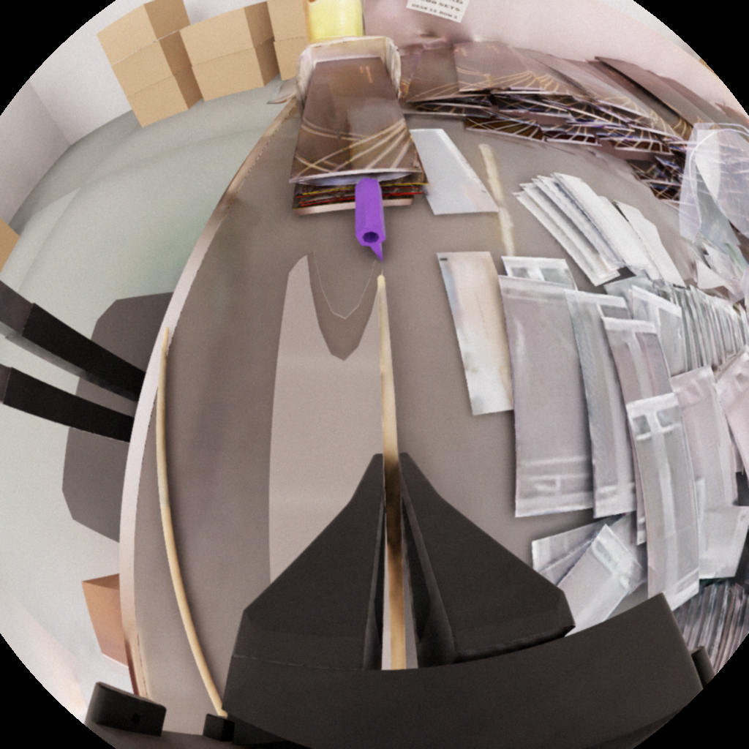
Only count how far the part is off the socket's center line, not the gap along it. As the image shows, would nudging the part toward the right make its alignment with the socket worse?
Yes
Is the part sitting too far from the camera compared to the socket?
Yes
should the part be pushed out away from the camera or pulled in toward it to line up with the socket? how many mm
pulled in toward the camera, 1.6 mm
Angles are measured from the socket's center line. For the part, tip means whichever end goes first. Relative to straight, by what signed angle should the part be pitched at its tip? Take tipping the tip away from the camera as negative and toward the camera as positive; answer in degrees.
+5.1°
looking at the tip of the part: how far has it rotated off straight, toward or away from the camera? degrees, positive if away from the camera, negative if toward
+5.1°
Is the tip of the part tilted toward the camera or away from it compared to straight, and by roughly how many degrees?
Away from the camera, 5.1°
